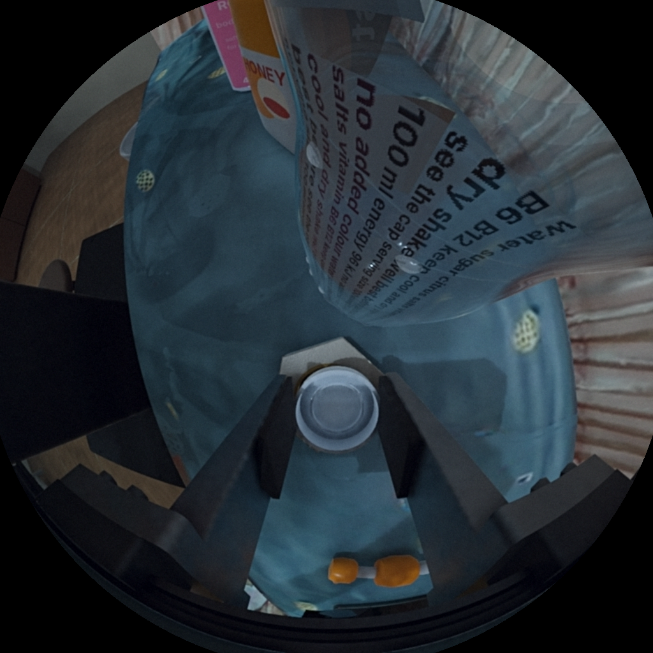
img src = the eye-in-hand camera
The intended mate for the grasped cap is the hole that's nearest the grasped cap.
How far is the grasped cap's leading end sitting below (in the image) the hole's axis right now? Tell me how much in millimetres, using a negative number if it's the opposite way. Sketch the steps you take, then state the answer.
Leading end at [336, 405], hole at [329, 399]
Gap along the axis ≈ 29.7 mm
Pushed straight in, it lands at [335, 389]
Its miss has a component of 10.0 px toward the top of the picture
Scale that way ≈ 1.74 px/mm
Offset = 10.0 / 1.74 = 5.7 mm
Answer: -5.7
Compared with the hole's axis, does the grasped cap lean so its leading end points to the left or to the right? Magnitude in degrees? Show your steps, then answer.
Leading end at [336, 405]
10 mm back along its center line: [337, 412]
If it were straight, that would be at [337, 412]
The difference has a component of 0.7 px to the left
At about 2.61 px/mm, that's 0.7 / 2.61 = 0.3 mm
Its tail end leans asin(0.3 / 10) = 2° that way, so its leading end points to the right
Answer: 2° right
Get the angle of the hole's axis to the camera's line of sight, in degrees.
16
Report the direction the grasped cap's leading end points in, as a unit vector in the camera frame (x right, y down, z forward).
[0.03, 0.04, 1.00]
